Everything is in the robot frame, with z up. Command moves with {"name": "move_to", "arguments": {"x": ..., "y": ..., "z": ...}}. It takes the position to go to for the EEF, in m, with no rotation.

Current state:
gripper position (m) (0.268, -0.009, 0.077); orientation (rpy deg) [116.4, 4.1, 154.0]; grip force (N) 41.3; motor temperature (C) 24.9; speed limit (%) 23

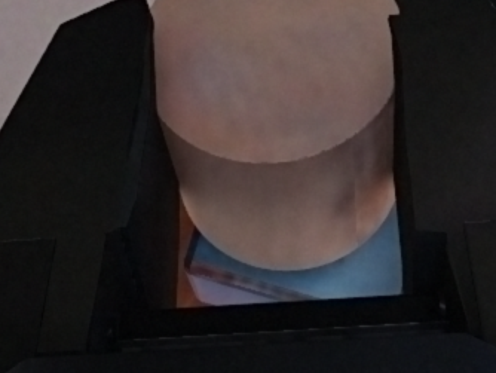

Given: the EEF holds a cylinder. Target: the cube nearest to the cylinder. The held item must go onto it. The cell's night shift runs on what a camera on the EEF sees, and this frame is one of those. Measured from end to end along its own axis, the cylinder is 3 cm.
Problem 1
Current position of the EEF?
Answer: (0.268, -0.009, 0.077)
